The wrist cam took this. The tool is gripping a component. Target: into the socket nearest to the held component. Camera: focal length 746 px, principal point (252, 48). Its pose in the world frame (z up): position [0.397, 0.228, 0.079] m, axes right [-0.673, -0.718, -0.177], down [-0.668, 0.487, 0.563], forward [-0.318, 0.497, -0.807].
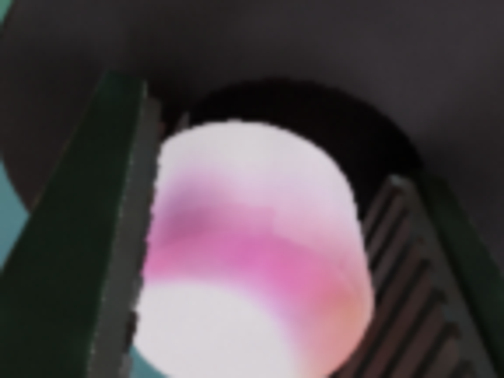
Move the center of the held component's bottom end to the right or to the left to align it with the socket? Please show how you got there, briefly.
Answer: Leading end at (242, 215), socket at (295, 183)
Gap along the axis ≈ 6.5 mm
Pushed straight in, it lands at (252, 177)
Its miss has a component of 44.0 px to the left
Scale that way ≈ 7.93 px/mm
Offset = 44.0 / 7.93 = 5.5 mm
Answer: right
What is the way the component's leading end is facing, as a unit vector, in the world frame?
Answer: [0.04, 0.20, -0.98]
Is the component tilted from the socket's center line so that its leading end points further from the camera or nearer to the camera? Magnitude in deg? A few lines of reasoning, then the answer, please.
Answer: If it were straight, the component would be seen about 48° from end-on
It's seen about 41° from end-on
Its tail end leans 48 - 41 = 7° nearer to the camera, so its leading end points further from the camera
Answer: 7° further
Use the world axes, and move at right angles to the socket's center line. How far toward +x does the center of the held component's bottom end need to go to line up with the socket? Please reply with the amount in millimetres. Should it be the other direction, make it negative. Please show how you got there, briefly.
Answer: Move to the right ≈ 5.5 mm, along [-0.78, -0.63, 0.00]
Move further from the camera ≈ -0.7 mm, along [-0.63, 0.78, 0.00]
x: 5.5 × -0.78 + -0.7 × -0.63 = -3.8 mm
Answer: -3.8
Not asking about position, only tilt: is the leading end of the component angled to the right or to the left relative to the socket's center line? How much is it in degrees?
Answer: 9° left
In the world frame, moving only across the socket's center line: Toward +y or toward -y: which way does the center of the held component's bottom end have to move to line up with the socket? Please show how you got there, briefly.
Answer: Move to the right ≈ 5.5 mm, along [-0.78, -0.63, 0.00]
Move further from the camera ≈ -0.7 mm, along [-0.63, 0.78, 0.00]
y: 5.5 × -0.63 + -0.7 × 0.78 = -4.0 mm
Answer: -y
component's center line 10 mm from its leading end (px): (241, 277)
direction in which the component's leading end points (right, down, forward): [0.00, -0.48, 0.88]
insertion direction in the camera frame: [0.18, -0.56, 0.81]
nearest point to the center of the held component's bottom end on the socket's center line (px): (288, 221)
